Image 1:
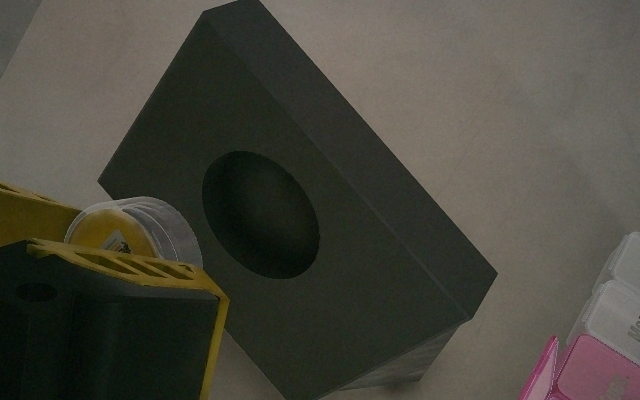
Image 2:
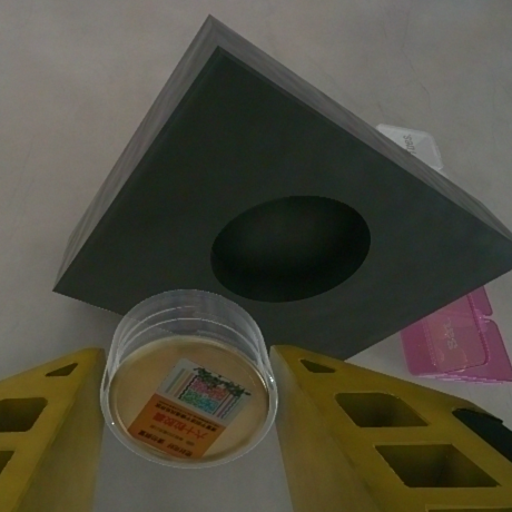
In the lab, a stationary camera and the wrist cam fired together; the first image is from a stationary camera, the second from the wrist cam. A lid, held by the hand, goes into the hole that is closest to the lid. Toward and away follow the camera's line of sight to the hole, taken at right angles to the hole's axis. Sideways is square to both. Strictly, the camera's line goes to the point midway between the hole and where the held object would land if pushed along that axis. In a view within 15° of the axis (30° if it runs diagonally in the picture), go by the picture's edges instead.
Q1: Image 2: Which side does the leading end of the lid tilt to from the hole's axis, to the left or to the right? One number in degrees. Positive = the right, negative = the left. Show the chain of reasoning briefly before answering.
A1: Leading end at (187, 355)
10 mm back along its center line: (188, 387)
If it were straight, that would be at (188, 397)
The difference has a component of 1.9 px to the right
At about 4.29 px/mm, that's 1.9 / 4.29 = 0.4 mm
Its rear end leans asin(0.4 / 10) = 2° that way, so its leading end points to the left
So: -2

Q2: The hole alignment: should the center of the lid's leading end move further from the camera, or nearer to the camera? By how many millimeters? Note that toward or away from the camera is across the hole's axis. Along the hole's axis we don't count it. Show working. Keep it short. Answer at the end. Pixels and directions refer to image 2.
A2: Image 2: leading end at (187, 355), hole at (288, 255)
Image 1: leading end at (149, 263), hole at (258, 217)
Let g be the gap along the axis, d the offset away from image 2's camera, and s the offset to the right in image 2
s ≈ -28.7 mm
In image 2 it looks 18.0 mm out along the axis: 0.77 g + 0.63 d + 0.12 s = 18.0
In image 1 it looks -8.8 mm across the axis (down is positive): 0.74 d + 0.68 s = -8.8
Solving: g = 16.0 mm, d = 14.5 mm
So: 14.5 mm nearer

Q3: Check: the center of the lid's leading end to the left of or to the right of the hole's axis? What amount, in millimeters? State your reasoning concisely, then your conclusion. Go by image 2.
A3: Leading end at (187, 355), hole at (288, 255)
Gap along the axis ≈ 16.0 mm
Pushed straight in, it lands at (186, 301)
Its miss has a component of 107.0 px to the left
Scale that way ≈ 3.73 px/mm
Offset = 107.0 / 3.73 = 28.7 mm
So: 28.7 mm left

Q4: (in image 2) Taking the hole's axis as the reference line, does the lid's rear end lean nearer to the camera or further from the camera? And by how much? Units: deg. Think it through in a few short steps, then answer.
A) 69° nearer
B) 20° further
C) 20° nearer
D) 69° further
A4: If it were straight, the lid would be seen about 62° from end-on
It's seen about 42° from end-on
Its rear end leans 62 - 42 = 20° nearer to the camera, so its leading end points further from the camera
So: C
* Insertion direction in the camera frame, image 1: [0.51, -0.43, 0.75]
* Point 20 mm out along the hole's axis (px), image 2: (310, 327)
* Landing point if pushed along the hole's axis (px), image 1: (185, 237)

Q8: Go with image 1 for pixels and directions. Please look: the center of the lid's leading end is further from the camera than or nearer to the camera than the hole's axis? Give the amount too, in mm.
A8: 31.2 mm further

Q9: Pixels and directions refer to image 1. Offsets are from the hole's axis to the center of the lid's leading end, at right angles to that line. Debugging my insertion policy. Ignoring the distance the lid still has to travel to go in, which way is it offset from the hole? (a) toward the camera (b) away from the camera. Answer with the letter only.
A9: b
